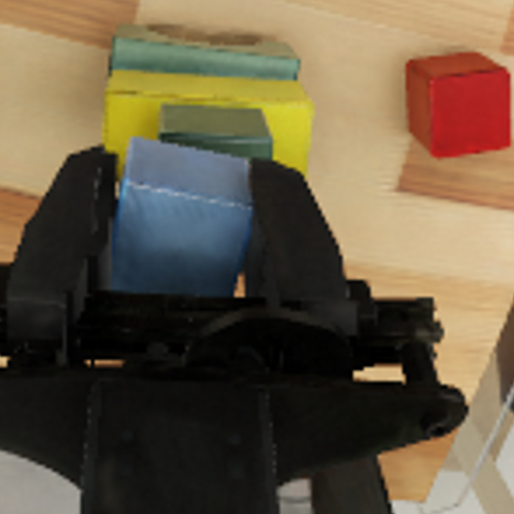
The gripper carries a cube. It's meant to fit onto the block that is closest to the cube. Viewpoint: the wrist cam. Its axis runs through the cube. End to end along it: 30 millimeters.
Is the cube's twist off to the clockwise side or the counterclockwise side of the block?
clockwise

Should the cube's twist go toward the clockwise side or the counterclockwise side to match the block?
counterclockwise

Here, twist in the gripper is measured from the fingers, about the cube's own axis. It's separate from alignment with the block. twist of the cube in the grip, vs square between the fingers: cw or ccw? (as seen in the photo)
cw

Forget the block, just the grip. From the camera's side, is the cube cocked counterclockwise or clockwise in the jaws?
clockwise

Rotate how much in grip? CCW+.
+9°

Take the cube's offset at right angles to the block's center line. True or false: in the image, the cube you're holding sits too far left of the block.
True
